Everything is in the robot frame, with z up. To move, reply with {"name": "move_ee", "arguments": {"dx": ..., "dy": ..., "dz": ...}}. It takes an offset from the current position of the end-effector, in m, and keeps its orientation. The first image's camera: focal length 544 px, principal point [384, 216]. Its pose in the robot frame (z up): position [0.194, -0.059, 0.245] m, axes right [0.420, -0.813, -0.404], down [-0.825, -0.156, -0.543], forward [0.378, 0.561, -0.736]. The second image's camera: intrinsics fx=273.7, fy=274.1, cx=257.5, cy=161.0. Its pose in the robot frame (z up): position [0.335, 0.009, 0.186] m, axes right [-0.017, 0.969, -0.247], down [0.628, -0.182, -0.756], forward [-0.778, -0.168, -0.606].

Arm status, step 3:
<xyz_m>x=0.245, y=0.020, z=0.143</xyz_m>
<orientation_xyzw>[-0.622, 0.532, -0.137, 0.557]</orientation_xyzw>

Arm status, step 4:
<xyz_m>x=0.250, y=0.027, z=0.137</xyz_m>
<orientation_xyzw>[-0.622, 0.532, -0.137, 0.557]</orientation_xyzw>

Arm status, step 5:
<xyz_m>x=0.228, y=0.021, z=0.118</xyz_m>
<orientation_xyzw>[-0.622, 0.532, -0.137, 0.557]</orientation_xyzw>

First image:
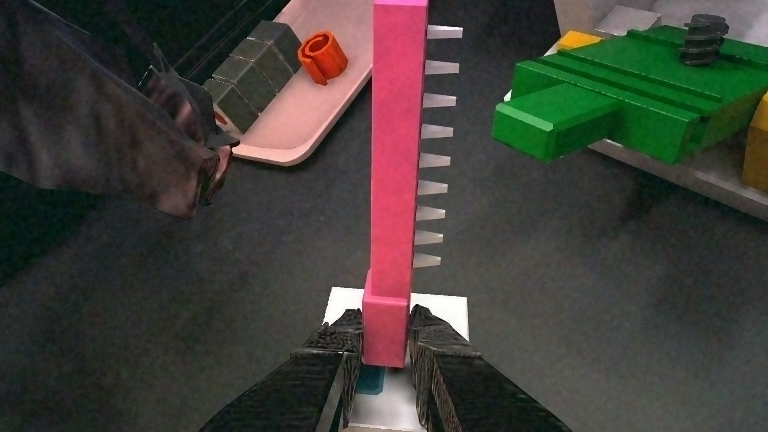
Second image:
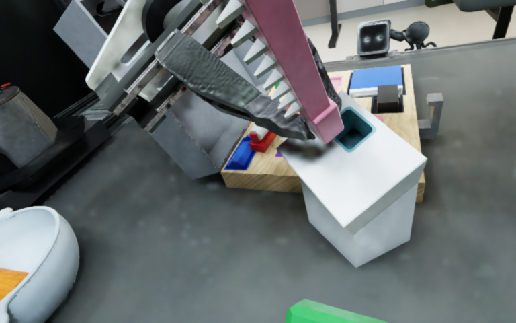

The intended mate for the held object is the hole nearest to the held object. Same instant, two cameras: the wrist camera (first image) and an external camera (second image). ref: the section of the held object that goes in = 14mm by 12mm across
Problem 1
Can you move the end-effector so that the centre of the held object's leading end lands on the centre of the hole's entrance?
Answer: {"name": "move_ee", "arguments": {"dx": -0.006, "dy": 0.012, "dz": -0.007}}
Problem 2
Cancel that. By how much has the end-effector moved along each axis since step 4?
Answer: x=-0.022, y=-0.006, z=-0.019
